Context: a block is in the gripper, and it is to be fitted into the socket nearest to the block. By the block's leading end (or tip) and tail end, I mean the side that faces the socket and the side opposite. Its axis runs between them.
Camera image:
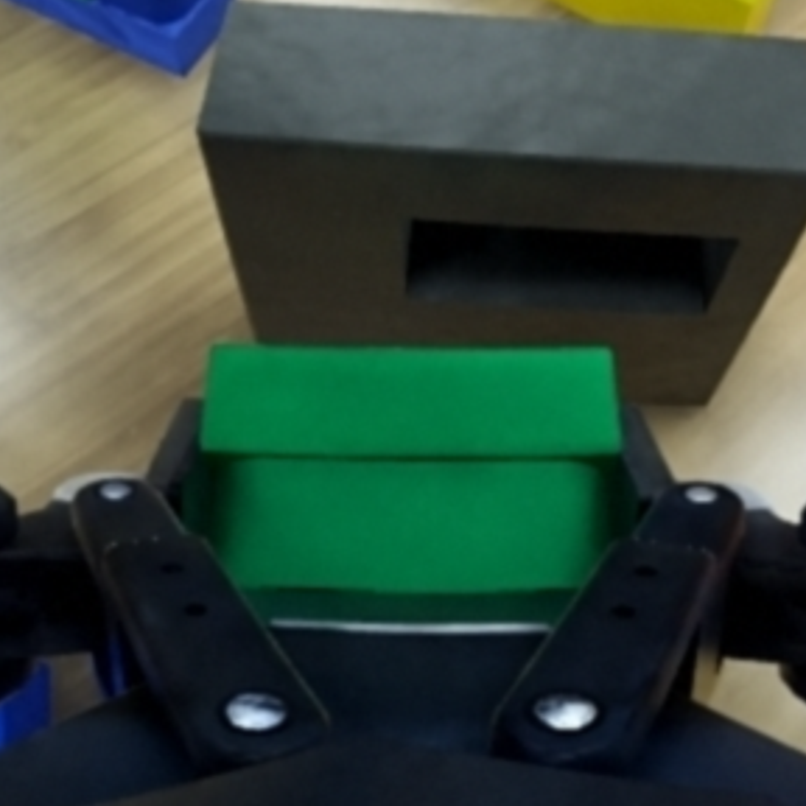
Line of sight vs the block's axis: 61 degrees
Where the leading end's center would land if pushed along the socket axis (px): [427, 214]

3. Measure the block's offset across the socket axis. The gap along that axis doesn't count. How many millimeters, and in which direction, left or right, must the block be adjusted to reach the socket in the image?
26.5 mm, right

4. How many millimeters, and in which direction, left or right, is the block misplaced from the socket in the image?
26.5 mm, left

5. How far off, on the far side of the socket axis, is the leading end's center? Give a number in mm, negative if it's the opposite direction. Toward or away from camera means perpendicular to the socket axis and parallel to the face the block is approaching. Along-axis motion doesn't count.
-18.9
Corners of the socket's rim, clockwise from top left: [402, 218], [740, 238], [704, 315], [404, 299]
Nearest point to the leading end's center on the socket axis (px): [562, 443]
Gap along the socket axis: 36.3 mm

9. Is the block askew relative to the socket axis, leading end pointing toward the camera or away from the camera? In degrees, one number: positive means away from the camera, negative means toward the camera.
+6
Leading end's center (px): [411, 396]
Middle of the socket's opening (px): [564, 271]

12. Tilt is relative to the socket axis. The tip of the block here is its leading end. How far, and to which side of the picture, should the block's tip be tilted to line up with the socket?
4° to the right
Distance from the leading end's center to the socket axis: 32.6 mm
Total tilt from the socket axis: 8 degrees
